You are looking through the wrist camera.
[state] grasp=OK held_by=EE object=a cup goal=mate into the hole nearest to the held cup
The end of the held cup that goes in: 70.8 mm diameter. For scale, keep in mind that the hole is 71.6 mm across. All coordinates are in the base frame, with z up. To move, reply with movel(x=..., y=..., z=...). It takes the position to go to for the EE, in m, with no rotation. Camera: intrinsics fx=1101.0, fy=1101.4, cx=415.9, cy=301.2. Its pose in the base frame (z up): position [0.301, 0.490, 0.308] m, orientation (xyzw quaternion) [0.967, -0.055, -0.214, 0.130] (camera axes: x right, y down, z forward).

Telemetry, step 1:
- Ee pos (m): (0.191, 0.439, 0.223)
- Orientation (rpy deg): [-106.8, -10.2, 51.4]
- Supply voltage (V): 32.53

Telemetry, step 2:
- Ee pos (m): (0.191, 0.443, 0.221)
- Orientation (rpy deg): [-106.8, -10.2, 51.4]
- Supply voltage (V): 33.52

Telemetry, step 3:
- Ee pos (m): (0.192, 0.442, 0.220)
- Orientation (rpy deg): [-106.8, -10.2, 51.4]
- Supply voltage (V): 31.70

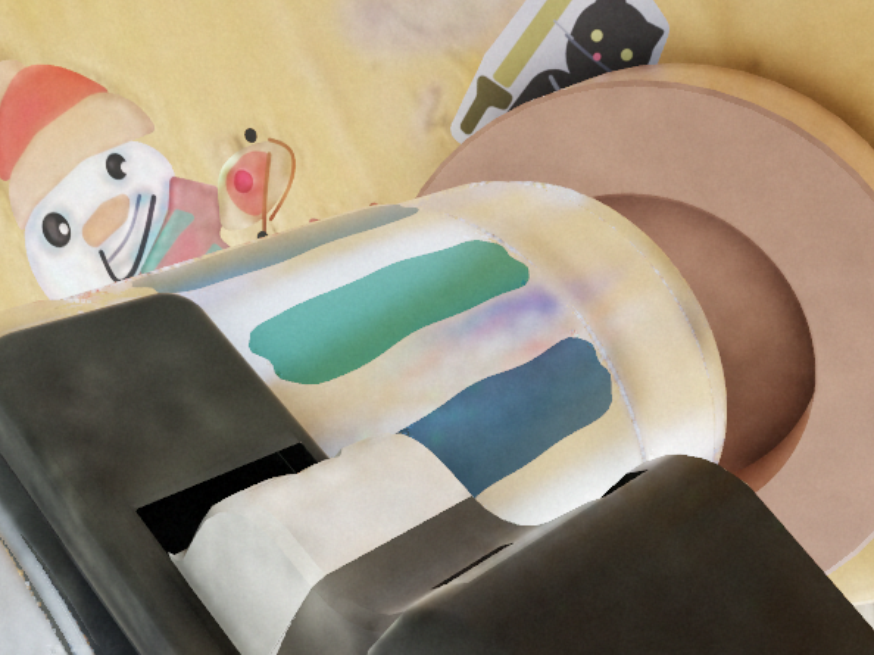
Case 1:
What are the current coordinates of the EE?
(0.192, 0.442, 0.220)
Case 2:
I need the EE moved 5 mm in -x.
movel(x=0.187, y=0.442, z=0.220)
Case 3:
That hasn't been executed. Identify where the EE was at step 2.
(0.191, 0.443, 0.221)
